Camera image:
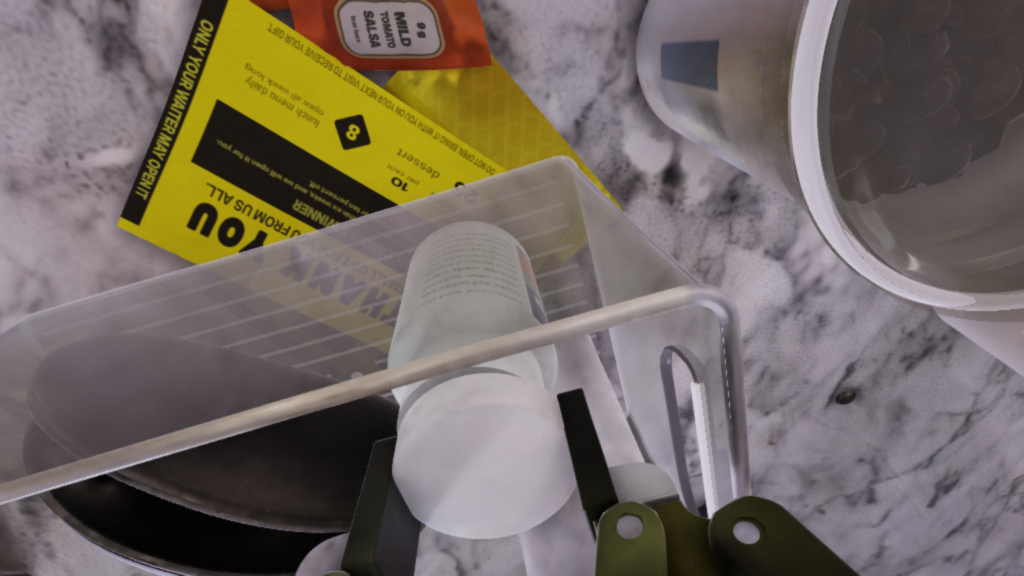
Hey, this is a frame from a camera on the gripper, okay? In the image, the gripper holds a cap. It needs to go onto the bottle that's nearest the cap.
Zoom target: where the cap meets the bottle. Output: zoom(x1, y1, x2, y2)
zoom(320, 226, 670, 576)
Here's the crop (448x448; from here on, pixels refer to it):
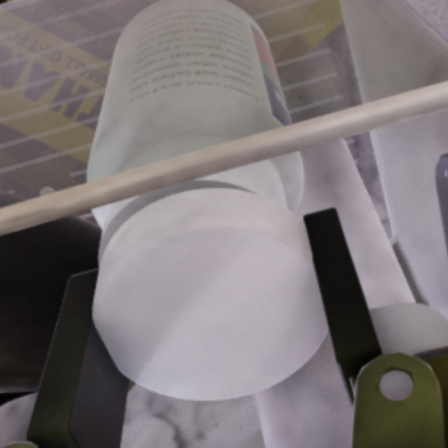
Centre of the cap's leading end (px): [212, 279]
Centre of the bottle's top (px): [198, 261]
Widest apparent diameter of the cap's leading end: 224 px
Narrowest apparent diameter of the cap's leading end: 171 px
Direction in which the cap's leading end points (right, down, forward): [-0.08, -0.43, 0.90]
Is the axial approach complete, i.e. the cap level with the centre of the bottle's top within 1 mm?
Yes
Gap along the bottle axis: 0.0006 m
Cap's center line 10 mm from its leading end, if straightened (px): [214, 316]
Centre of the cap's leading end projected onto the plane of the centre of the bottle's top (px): [212, 277]
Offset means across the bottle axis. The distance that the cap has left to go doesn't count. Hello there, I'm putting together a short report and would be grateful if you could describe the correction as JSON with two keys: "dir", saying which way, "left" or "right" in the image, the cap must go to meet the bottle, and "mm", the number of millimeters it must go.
{"dir": "left", "mm": 2.8}
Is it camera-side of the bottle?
No.
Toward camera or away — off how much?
4.5 mm away from the camera.
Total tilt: 0.4°
